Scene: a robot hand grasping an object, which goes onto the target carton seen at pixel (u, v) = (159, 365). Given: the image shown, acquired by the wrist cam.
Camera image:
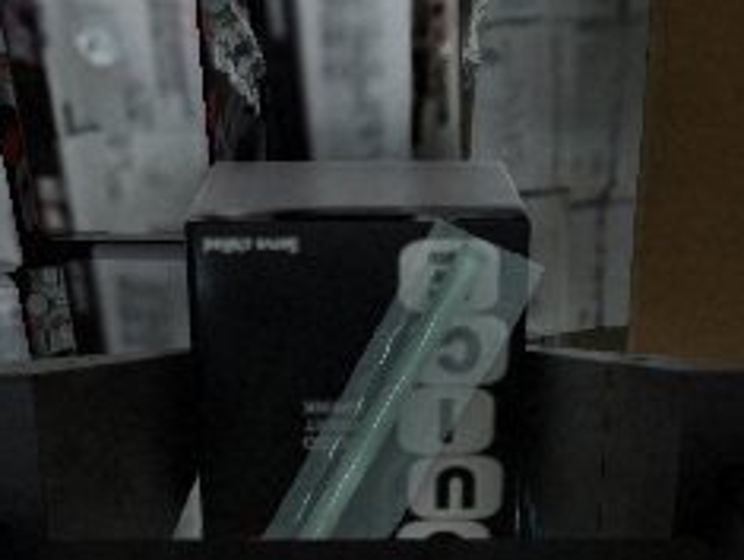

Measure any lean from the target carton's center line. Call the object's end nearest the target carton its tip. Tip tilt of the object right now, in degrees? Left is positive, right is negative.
-2°

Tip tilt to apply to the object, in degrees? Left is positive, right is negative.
+2°

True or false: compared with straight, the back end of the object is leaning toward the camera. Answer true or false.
true

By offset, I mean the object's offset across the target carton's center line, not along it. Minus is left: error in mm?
34 mm

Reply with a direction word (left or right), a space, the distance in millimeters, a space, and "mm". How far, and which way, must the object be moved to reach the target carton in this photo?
left 34 mm

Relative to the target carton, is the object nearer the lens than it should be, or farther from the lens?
Nearer

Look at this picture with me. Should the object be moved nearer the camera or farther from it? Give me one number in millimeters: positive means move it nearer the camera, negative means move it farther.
-21 mm
